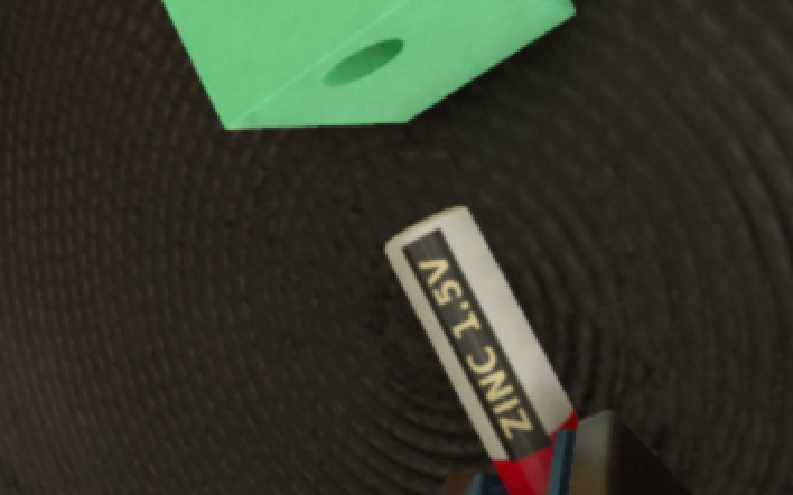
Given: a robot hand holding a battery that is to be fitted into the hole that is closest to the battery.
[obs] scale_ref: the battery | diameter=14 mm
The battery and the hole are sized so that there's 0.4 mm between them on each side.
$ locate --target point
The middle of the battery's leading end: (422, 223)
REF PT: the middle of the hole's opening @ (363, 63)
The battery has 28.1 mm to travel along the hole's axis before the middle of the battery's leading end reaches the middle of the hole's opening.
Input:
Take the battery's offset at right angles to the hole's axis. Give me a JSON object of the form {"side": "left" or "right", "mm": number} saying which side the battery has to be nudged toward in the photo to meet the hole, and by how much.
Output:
{"side": "right", "mm": 3}
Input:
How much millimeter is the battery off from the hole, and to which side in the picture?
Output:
3 mm to the left
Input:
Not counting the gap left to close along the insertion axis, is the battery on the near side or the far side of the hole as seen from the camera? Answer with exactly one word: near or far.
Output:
near
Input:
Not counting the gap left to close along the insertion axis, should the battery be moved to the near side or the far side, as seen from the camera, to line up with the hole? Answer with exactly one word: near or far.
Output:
far
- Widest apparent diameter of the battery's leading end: 93 px
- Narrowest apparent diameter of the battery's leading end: 9 px
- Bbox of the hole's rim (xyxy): [322, 38, 404, 86]
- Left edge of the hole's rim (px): (323, 84)
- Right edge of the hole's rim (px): (404, 42)
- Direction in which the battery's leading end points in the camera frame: [-0.45, -0.88, 0.14]
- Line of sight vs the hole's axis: 74.0°
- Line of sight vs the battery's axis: 84.5°
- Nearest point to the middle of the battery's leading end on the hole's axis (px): (442, 217)
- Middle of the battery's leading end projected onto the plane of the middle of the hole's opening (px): (340, 62)
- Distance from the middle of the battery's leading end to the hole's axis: 7 mm
